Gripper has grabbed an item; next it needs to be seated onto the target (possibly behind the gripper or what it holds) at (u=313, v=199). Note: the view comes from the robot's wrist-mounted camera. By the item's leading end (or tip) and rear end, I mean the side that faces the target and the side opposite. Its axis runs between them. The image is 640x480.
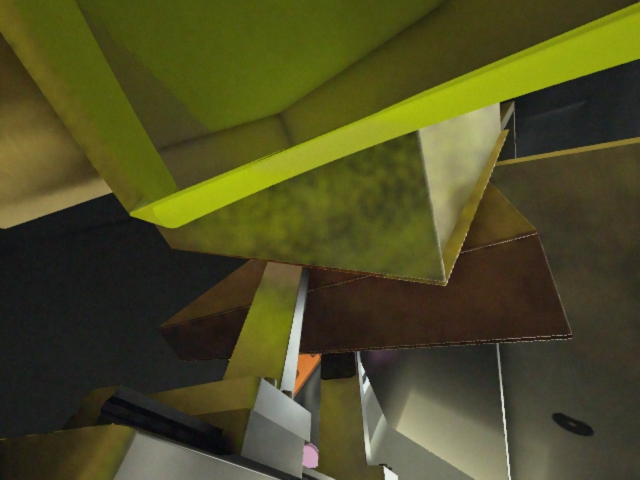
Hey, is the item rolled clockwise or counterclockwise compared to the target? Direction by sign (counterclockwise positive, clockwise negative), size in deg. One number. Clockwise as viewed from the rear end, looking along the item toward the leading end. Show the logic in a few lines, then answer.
Across its leading end, its midline runs from [225, 277] to [483, 175]
Matched to the target, that would run from [249, 261] to [484, 195]
So it's rolled about 17° clockwise
So: -17

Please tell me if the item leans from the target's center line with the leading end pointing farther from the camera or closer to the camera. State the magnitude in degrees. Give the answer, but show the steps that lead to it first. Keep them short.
Leading end at [309, 244]
30 mm back along its center line: [324, 272]
If it were straight, that would be at [320, 271]
The difference has a component of 3.2 px closer to the camera
At about 0.54 px/mm, that's 3.2 / 0.54 = 5.9 mm
Its rear end leans asin(5.9 / 30) = 11° that way, so its leading end points farther from the camera
So: 11° farther

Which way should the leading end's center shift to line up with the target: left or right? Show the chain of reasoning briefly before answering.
Leading end at [309, 244], target at [313, 199]
Gap along the axis ≈ 36.6 mm
Pushed straight on, it lands at [292, 207]
Its miss has a component of 22.4 px left
Scale that way ≈ 1.2 px/mm
Offset = 22.4 / 1.2 = 18.7 mm
So: Right

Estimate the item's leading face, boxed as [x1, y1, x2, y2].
[155, 157, 537, 328]

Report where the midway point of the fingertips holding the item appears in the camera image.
[318, 276]

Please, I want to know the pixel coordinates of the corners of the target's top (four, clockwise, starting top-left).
[171, 249], [290, 183], [509, 130], [447, 288]

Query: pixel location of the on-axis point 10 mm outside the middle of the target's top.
[318, 210]

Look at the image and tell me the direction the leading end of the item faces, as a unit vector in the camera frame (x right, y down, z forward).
[-0.48, -0.86, -0.19]

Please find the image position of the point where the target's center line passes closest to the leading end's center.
[328, 237]
